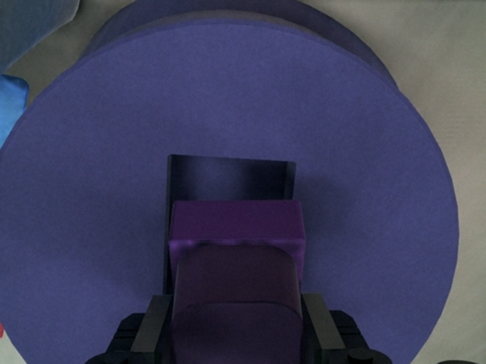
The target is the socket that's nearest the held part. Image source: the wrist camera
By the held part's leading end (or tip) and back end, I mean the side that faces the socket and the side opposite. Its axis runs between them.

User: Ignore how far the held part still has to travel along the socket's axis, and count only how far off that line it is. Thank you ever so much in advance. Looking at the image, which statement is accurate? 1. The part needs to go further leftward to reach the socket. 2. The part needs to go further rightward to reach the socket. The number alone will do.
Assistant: 1

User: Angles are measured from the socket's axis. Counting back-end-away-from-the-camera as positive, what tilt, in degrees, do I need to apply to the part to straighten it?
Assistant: -18 degrees

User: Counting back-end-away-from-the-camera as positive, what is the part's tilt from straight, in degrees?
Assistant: 18 degrees

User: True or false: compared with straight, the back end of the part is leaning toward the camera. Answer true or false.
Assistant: false

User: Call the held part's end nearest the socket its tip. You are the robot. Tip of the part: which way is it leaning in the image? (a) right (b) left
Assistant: a

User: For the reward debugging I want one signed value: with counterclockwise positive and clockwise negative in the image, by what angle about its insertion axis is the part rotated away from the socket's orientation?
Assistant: 5°

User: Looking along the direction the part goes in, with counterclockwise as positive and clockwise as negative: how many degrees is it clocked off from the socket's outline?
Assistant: 5°

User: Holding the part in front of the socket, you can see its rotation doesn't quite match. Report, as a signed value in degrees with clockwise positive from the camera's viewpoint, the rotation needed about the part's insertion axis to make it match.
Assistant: +5 degrees
